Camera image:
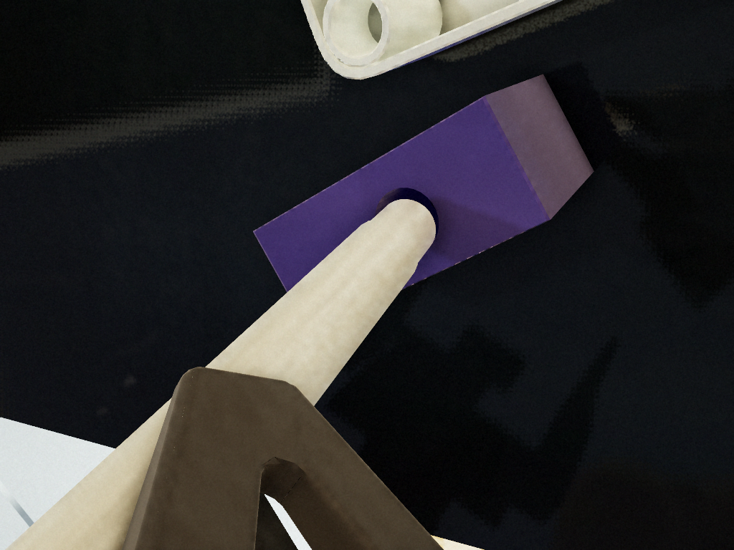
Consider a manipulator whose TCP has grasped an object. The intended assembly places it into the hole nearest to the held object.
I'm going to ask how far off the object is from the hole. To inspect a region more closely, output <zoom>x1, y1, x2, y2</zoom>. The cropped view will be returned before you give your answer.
<zoom>260, 150, 490, 380</zoom>
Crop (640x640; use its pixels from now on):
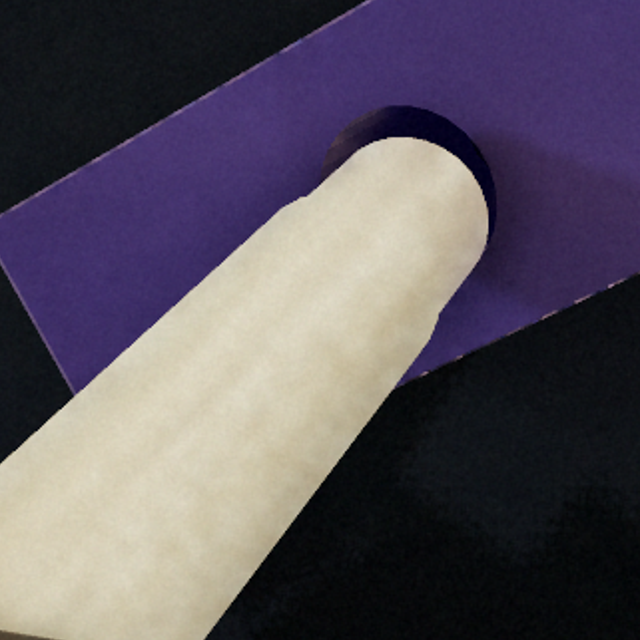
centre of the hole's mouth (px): (406, 199)
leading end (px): (411, 213)
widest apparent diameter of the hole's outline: 191 px
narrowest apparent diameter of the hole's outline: 171 px
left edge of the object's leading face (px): (332, 206)
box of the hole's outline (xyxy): [320, 105, 496, 290]
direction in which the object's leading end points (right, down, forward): [0.32, -0.36, 0.88]
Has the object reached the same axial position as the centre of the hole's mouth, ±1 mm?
no
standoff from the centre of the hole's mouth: 8.1 mm
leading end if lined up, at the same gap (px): (368, 223)
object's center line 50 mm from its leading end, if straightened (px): (97, 422)
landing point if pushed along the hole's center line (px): (448, 188)
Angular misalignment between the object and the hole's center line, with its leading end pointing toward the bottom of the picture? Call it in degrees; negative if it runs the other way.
-3
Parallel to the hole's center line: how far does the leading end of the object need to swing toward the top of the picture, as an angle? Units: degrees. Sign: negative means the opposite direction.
-3
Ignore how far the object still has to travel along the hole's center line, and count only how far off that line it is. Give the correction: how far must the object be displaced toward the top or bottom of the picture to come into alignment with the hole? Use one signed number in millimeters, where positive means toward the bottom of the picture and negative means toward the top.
+1.2 mm
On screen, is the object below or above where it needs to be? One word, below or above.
above
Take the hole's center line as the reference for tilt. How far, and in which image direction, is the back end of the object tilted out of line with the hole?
5° to the right
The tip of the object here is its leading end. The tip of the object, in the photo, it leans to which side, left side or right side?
left
